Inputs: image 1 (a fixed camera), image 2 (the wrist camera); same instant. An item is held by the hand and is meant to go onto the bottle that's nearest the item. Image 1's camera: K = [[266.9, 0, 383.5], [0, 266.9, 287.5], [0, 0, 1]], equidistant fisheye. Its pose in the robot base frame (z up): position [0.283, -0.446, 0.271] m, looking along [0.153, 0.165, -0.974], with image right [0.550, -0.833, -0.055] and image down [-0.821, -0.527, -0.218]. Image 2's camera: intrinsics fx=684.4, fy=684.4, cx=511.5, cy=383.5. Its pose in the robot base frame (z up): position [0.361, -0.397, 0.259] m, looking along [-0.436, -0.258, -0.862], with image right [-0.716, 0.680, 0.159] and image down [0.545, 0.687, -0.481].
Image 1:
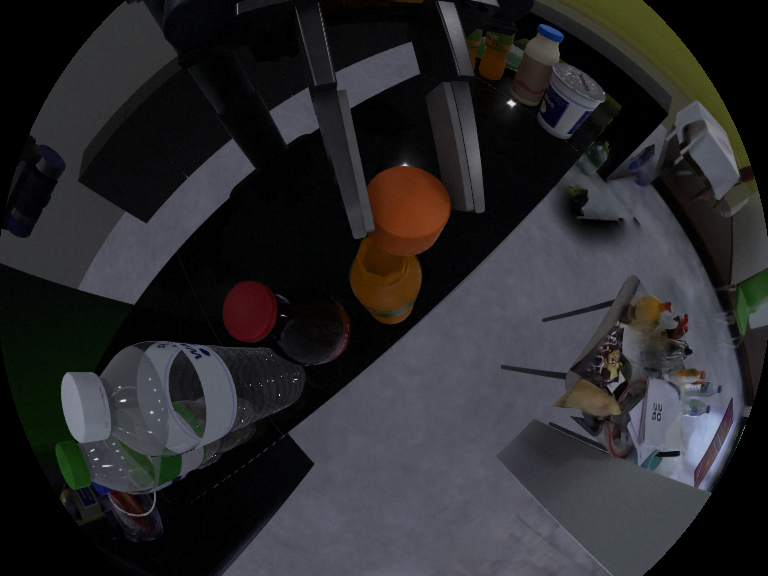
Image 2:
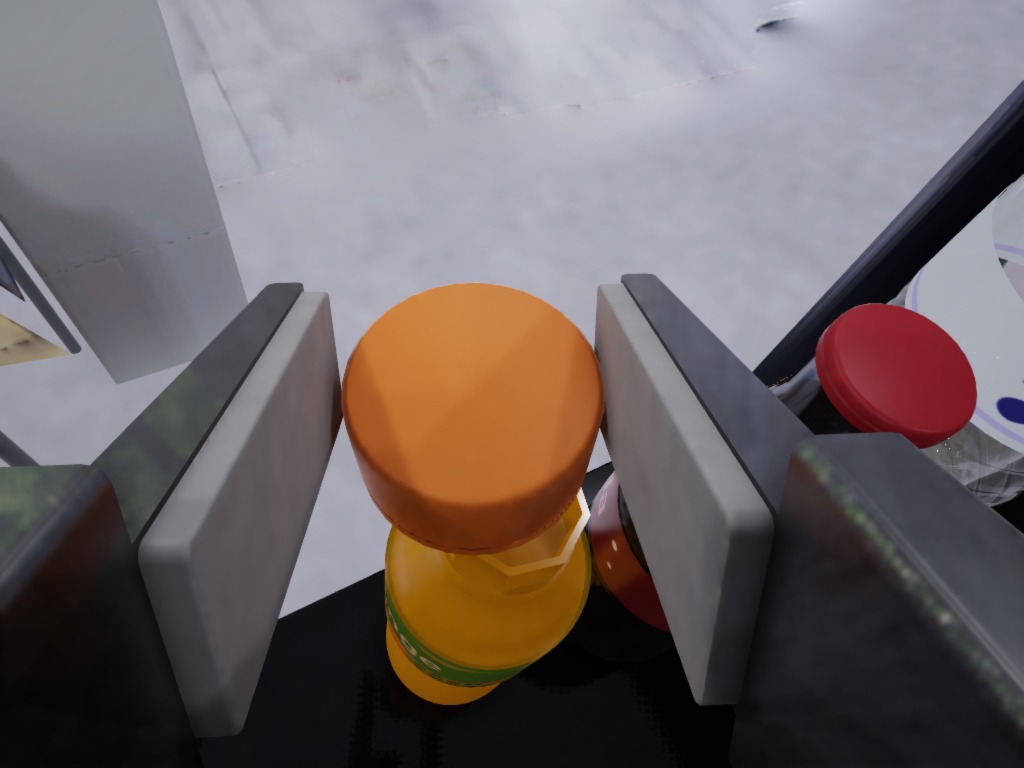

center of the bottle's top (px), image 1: [381, 254]
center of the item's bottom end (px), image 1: [402, 220]
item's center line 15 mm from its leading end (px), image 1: [407, 202]
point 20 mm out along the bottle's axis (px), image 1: [379, 239]
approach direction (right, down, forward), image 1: [0.06, 0.22, 0.97]
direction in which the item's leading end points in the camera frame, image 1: [-0.06, 0.22, 0.97]
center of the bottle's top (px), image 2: [518, 502]
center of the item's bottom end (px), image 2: [474, 444]
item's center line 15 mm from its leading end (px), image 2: [474, 391]
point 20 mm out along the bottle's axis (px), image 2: [539, 460]
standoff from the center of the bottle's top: 29 mm
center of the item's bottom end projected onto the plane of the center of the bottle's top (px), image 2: [456, 510]
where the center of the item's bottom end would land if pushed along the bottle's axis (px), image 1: [402, 245]

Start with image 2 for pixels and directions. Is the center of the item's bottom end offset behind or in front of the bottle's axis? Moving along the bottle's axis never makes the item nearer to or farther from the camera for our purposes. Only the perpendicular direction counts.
in front

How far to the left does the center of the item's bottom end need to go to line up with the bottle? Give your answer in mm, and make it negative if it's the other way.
-10

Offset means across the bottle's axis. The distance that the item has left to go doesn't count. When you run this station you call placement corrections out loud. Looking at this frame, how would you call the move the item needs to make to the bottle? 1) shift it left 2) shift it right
2

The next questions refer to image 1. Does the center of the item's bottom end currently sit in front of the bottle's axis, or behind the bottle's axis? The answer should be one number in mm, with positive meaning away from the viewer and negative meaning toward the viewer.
4

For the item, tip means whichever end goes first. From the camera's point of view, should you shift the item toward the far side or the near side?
The near side
